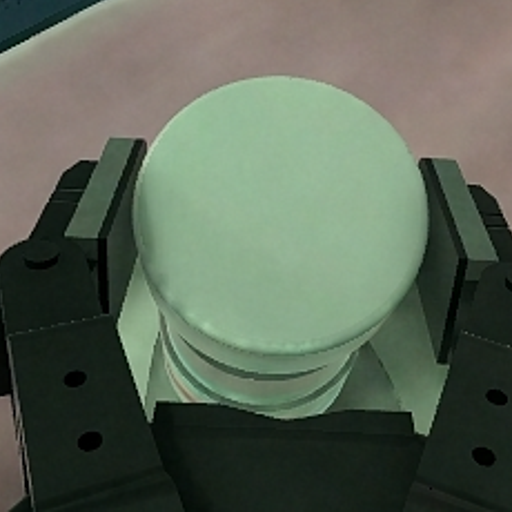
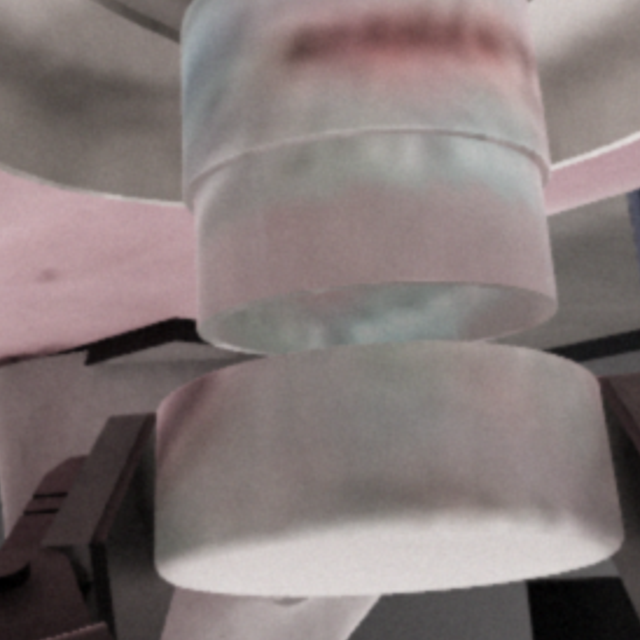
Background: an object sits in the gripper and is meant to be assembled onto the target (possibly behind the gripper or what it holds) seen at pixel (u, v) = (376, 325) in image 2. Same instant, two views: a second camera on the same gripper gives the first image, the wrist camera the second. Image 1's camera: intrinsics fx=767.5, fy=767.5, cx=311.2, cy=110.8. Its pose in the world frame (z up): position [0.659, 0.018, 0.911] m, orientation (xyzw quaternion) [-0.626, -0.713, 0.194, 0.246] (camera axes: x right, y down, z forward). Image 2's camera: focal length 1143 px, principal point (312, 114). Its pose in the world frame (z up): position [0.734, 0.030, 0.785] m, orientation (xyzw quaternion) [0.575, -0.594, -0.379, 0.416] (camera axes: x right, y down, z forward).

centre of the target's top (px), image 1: (269, 273)
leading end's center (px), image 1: (277, 235)
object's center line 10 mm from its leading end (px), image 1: (280, 217)
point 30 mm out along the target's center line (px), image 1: (280, 204)
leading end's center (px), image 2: (377, 408)
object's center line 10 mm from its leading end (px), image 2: (383, 489)
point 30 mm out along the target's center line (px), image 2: (396, 581)
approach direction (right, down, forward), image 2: [-0.06, -0.93, 0.37]
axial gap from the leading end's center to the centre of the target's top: 9.6 mm
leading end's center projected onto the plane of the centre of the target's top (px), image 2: (371, 332)
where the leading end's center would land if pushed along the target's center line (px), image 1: (274, 255)
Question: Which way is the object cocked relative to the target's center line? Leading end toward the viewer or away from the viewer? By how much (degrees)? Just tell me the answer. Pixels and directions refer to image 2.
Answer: away, 7°
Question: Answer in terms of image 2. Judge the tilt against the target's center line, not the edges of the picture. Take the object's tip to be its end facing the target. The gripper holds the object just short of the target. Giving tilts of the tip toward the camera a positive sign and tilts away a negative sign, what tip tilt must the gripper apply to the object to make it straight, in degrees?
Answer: +7°
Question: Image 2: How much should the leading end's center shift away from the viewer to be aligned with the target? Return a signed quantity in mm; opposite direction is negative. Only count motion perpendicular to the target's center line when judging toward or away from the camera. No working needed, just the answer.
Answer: -4.2
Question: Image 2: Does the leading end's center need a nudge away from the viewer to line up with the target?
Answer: no
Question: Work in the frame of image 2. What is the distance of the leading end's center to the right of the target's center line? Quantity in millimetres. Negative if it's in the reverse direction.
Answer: -0.8
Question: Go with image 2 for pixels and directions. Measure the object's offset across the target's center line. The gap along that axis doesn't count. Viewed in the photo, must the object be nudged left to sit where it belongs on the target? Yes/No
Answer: No
